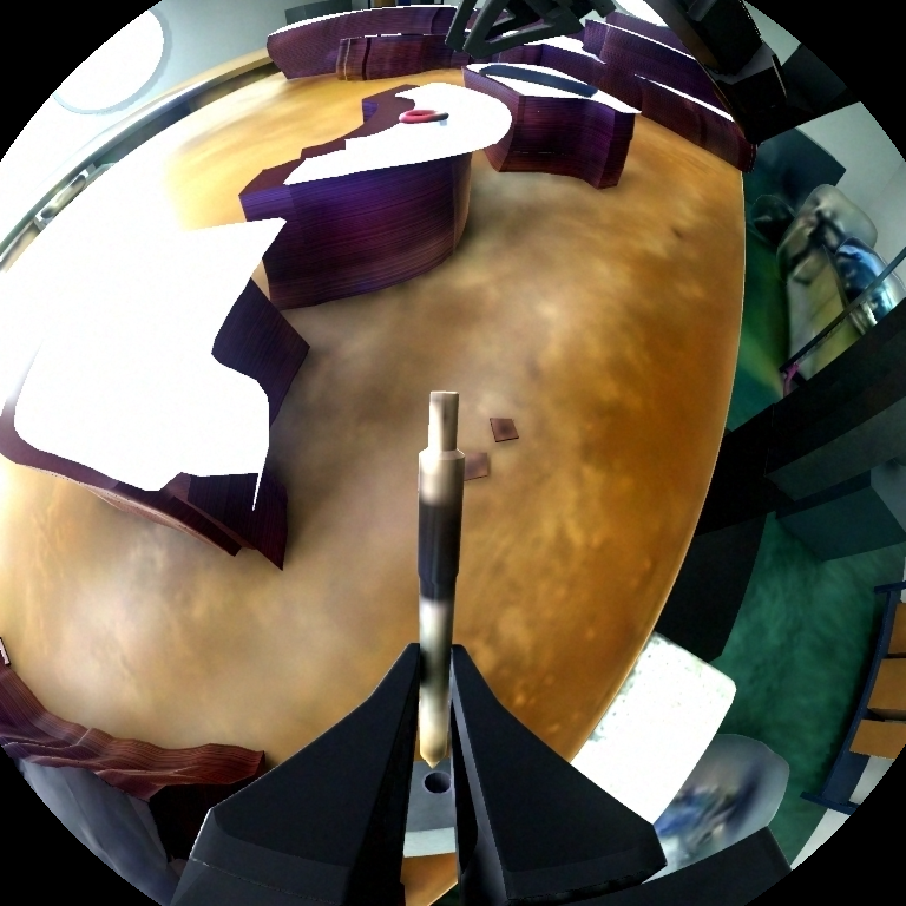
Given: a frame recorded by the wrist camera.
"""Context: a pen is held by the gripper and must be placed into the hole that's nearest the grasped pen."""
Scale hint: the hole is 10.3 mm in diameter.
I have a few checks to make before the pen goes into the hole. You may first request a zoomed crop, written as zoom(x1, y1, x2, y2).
zoom(360, 710, 480, 830)
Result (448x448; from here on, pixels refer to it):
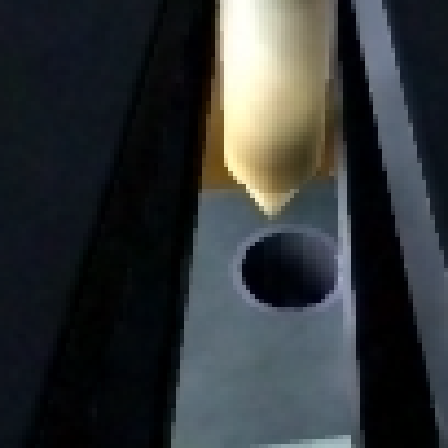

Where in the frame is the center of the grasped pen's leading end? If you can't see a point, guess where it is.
[271, 213]

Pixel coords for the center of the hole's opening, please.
[290, 269]

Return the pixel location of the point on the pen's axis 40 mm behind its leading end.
[276, 8]

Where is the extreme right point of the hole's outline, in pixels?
[340, 269]

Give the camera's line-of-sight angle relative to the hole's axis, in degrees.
26 degrees

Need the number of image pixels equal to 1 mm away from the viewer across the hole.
7.6

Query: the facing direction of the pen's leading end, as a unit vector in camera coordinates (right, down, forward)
[-0.04, 0.97, 0.22]

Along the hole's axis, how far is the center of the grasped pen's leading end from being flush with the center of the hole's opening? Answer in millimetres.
2.5 mm

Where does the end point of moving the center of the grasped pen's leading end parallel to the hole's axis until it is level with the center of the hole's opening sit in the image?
[271, 223]

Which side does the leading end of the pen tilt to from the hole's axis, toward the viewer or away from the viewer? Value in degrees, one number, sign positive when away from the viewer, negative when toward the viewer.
0

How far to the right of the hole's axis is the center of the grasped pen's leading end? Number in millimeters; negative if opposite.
-1.9

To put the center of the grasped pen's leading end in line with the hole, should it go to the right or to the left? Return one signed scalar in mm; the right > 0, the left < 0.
1.9

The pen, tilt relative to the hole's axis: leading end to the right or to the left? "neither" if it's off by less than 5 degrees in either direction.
neither

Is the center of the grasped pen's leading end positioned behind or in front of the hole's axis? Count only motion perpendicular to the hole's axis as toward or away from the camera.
Behind

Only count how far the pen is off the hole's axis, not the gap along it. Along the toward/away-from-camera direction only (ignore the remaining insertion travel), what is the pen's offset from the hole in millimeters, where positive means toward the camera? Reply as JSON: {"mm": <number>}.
{"mm": -6.2}
